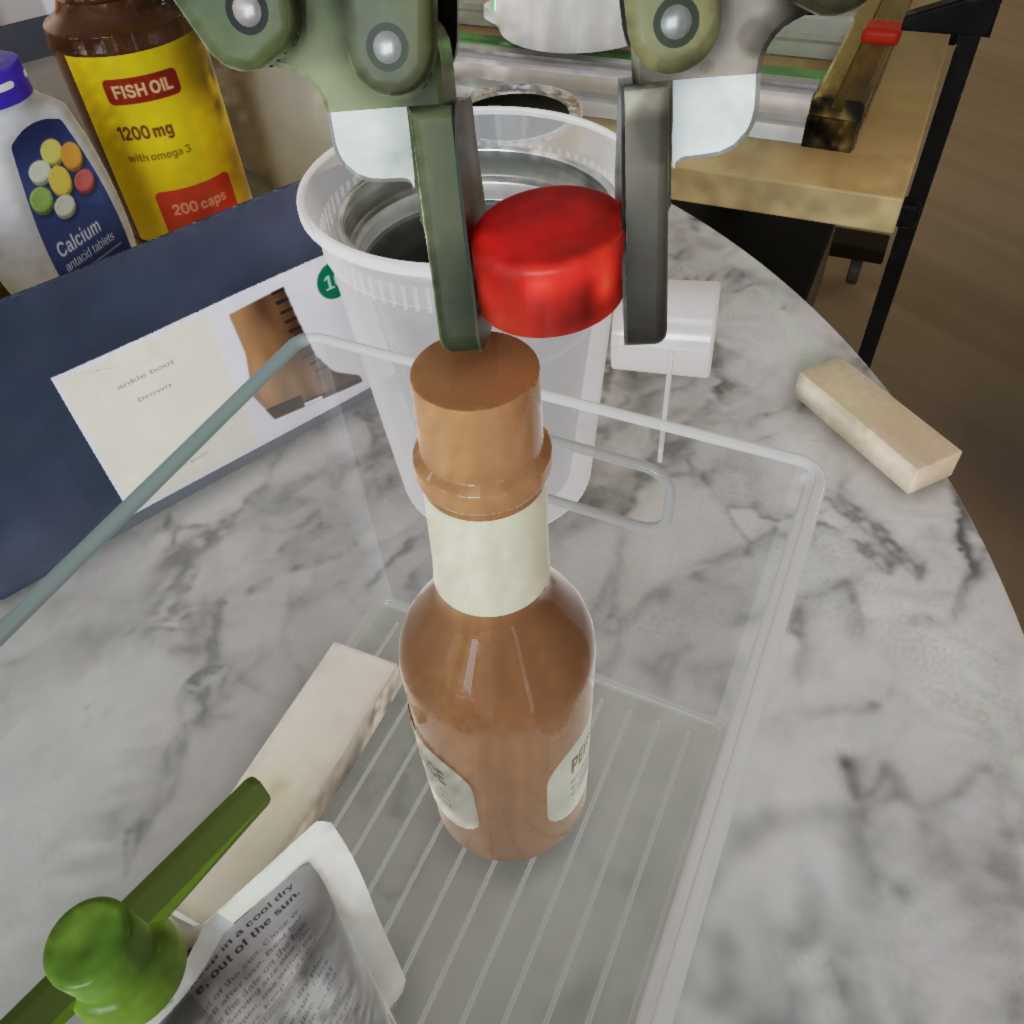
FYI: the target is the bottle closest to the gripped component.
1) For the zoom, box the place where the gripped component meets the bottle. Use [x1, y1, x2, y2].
[260, 110, 780, 630]
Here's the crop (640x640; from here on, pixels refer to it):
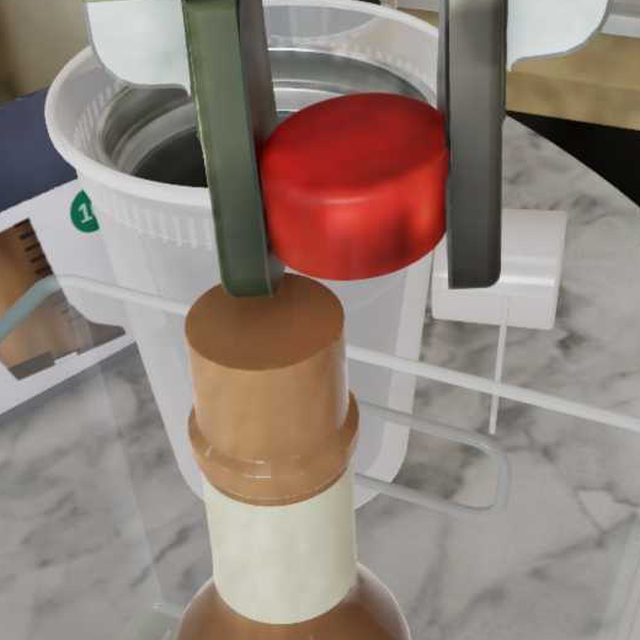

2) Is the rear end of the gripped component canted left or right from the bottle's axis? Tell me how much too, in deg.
left, 4 degrees

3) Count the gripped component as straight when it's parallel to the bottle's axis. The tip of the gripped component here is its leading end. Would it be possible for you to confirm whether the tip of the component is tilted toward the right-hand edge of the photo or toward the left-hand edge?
It is tilted toward the right-hand edge.

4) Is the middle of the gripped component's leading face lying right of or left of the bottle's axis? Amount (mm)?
right, 13.7 mm

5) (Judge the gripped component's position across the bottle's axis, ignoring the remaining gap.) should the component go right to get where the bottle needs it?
no

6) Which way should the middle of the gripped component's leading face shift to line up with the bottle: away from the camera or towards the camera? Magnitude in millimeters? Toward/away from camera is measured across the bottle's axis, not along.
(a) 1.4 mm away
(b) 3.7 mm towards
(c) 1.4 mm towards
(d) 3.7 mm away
b

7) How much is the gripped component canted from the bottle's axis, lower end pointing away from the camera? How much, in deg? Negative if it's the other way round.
0

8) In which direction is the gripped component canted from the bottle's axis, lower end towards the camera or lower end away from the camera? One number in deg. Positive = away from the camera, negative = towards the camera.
0
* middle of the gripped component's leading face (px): (358, 223)
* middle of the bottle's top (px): (263, 318)
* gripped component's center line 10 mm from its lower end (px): (351, 154)
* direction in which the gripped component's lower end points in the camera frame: [0.12, 0.66, 0.74]
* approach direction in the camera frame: [0.05, 0.67, 0.74]
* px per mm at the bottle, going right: 7.2
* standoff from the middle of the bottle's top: 11.7 mm
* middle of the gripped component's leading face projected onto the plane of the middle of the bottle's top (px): (360, 295)
